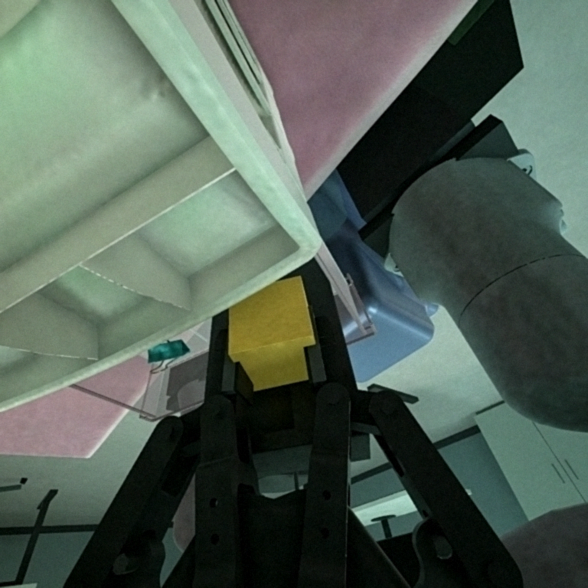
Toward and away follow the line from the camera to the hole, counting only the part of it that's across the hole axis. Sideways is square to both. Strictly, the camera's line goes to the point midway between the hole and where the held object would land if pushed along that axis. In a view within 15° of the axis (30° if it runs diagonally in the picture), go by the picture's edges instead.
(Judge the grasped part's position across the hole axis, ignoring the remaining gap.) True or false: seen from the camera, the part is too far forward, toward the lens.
False

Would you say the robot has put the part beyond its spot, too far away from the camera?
Yes

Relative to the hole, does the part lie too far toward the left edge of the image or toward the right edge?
It lies too far toward the right edge.

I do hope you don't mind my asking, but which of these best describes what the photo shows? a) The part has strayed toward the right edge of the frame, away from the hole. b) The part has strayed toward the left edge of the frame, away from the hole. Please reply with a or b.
a

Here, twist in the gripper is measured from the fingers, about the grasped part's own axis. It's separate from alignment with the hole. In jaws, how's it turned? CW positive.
-6°

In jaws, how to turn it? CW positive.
+6°

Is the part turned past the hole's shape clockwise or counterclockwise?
counterclockwise

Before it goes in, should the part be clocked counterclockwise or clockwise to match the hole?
clockwise
